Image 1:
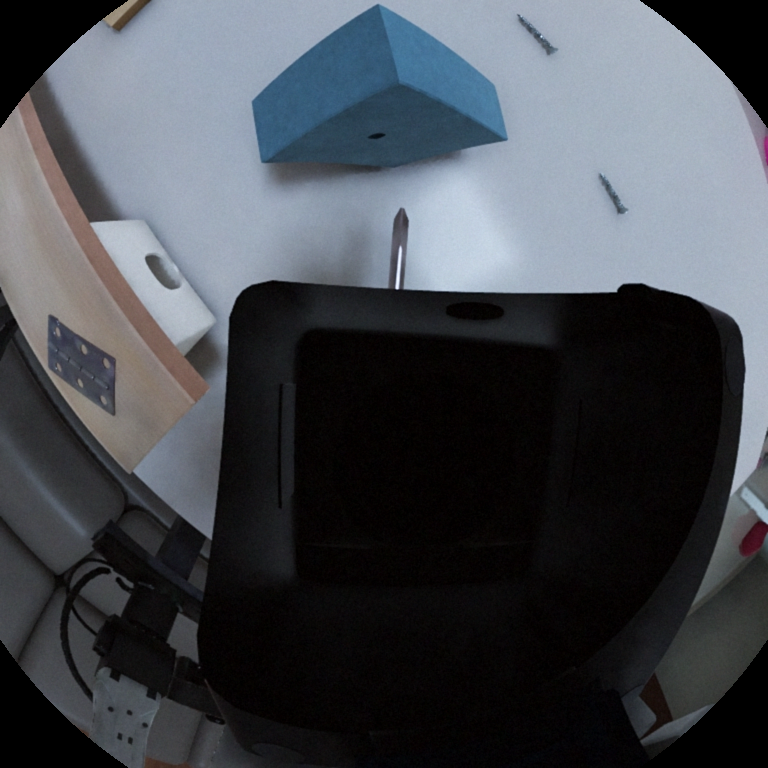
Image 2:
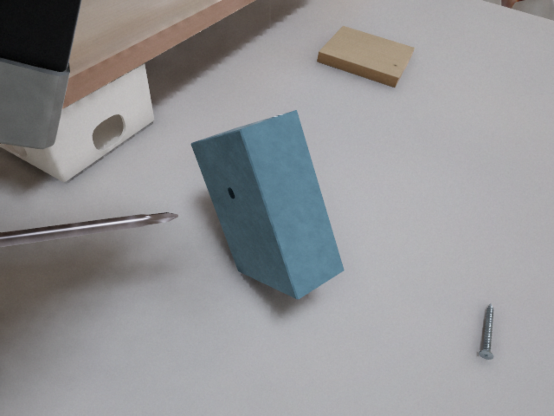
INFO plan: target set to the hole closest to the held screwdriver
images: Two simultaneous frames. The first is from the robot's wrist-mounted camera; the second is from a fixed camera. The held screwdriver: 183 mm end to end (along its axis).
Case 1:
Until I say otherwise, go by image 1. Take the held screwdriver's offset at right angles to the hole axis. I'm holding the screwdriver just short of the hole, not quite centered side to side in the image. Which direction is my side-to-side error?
Rightward.
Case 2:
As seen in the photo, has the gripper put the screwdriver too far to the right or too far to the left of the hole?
It has put it too far to the right.
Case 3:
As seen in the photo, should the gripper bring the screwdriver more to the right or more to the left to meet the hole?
It should bring it more to the left.
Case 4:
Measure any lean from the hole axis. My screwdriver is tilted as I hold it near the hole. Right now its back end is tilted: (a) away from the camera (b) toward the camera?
b
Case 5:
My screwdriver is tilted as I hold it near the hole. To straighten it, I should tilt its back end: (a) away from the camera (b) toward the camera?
a
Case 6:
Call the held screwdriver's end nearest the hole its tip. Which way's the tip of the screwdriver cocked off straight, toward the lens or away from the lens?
Away
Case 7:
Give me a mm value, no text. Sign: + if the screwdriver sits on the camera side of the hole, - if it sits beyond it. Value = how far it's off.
4
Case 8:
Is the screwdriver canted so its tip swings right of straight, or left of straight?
Right
